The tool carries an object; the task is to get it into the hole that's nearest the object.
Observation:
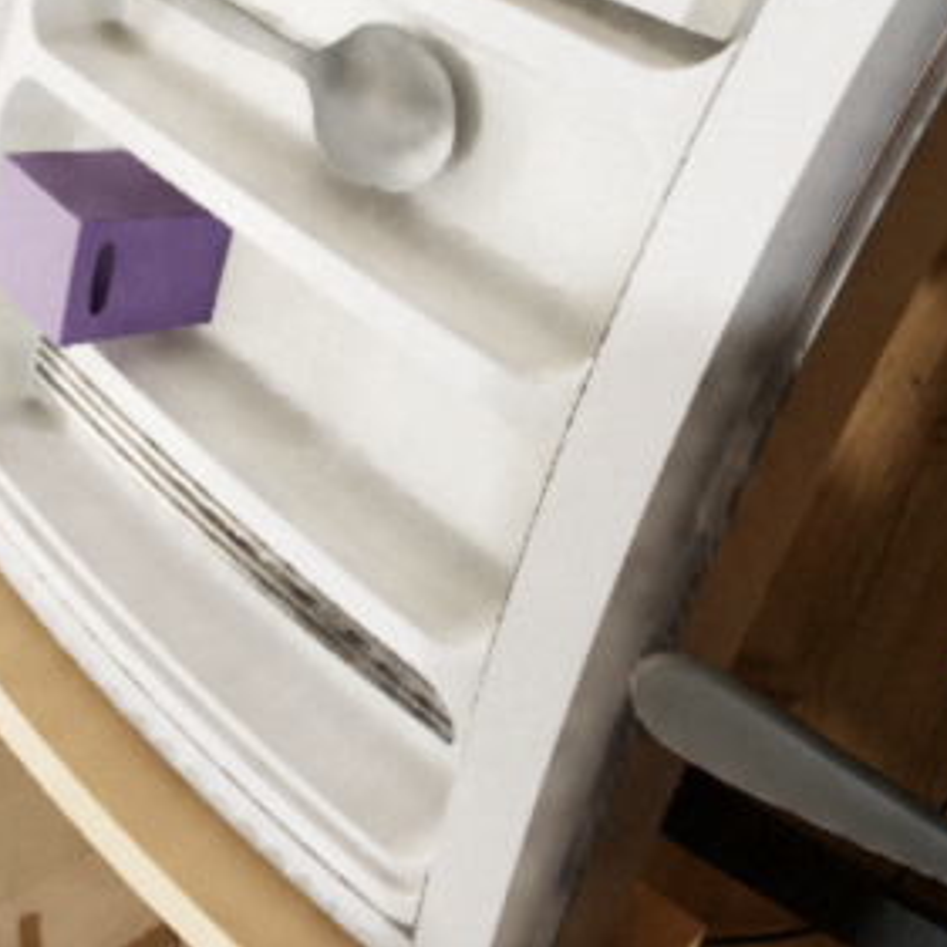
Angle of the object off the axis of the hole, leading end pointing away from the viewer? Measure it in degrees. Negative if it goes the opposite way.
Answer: -8
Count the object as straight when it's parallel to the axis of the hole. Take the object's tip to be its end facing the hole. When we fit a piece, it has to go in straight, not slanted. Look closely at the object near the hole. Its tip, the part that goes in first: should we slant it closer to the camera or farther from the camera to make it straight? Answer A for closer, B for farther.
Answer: B
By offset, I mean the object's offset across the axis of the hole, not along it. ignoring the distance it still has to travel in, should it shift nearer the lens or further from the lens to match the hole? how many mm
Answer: further from the lens, 13 mm
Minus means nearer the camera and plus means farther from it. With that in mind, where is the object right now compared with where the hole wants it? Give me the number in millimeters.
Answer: -13 mm
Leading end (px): [633, 672]
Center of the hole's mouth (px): [102, 279]
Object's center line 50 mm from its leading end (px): [875, 812]
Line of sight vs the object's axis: 79 degrees
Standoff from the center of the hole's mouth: 196 mm
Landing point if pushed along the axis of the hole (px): [80, 245]
